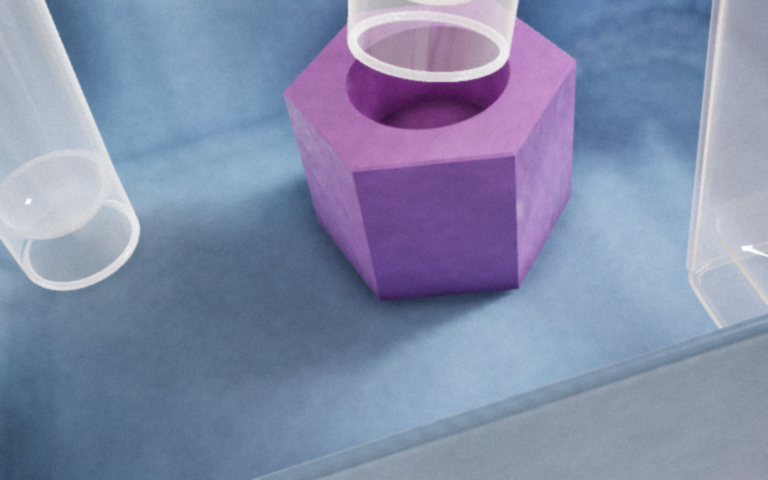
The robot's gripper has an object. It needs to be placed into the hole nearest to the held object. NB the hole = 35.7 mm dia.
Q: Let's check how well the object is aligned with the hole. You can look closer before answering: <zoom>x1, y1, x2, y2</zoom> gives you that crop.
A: <zoom>250, 0, 580, 330</zoom>
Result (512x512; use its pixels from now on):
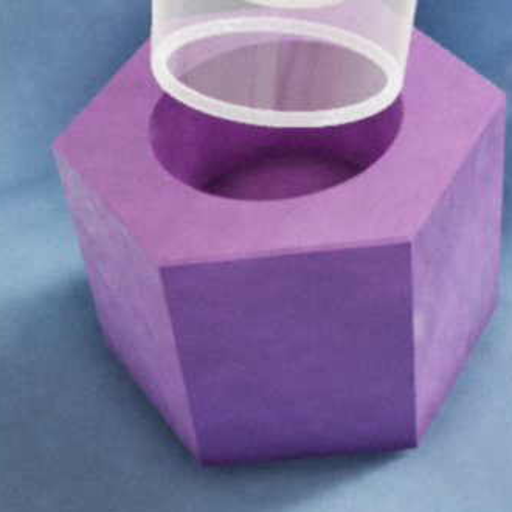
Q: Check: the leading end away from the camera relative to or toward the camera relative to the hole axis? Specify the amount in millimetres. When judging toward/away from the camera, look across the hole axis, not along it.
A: toward, 0.3 mm
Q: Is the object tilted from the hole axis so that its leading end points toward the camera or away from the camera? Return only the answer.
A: toward
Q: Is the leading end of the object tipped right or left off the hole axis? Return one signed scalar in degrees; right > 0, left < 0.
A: -11
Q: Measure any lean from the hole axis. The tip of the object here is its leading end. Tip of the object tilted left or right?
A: Left
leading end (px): (276, 76)
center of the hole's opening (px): (274, 115)
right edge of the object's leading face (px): (400, 82)
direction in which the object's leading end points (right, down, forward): [-0.06, 0.81, 0.58]
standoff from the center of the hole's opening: 6.8 mm
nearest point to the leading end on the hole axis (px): (269, 75)
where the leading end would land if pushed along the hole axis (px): (280, 116)
